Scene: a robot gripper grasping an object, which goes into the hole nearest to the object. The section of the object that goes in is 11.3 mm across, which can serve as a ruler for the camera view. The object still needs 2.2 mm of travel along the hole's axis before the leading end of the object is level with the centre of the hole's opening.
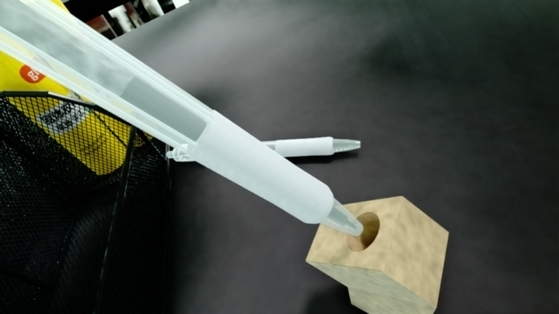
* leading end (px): (357, 229)
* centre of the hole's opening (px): (362, 231)
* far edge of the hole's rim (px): (351, 223)
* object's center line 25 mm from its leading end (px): (298, 193)
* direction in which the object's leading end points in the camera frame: [0.75, 0.50, 0.44]
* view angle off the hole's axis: 54 degrees
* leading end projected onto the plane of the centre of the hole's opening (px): (362, 233)
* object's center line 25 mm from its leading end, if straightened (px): (293, 185)
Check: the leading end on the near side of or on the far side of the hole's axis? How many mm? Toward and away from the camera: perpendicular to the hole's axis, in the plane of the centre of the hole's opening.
0.7 mm to the near side
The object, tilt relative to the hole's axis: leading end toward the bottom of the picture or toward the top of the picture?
up
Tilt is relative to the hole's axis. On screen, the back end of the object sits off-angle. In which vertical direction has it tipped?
Down
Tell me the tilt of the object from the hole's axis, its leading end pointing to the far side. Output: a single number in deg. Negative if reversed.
11
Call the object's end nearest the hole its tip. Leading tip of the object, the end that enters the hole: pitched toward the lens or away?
Away
